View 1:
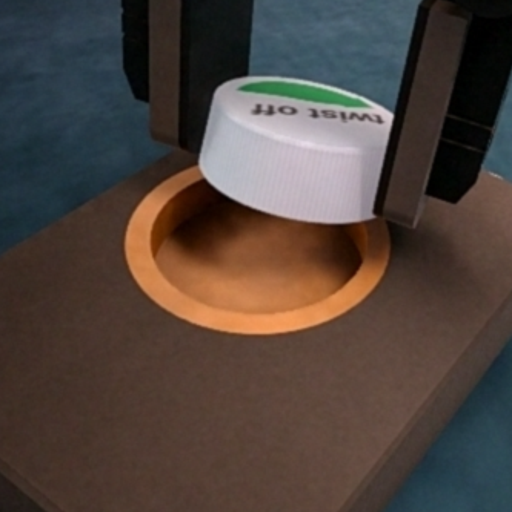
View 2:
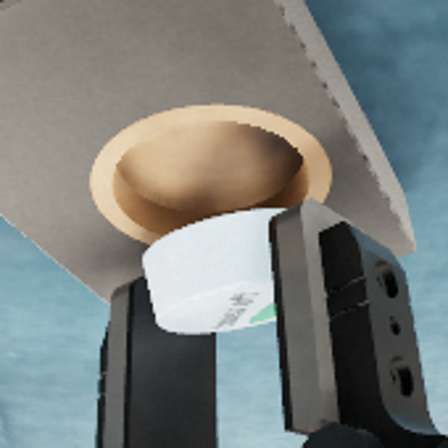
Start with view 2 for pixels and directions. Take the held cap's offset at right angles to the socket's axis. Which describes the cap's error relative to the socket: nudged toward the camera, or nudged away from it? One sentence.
It's nudged away from the camera.
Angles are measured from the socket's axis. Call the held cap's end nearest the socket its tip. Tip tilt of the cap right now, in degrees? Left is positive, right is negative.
+8.9°
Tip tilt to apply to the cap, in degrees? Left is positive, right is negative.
-8.9°
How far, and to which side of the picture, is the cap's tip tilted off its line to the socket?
8.9° to the left
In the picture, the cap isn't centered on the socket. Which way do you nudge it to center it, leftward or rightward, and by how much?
Leftward, 3.3 mm
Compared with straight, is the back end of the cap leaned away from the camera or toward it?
Away from the camera
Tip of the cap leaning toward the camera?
Yes
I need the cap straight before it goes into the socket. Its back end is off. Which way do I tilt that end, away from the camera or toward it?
Toward the camera.
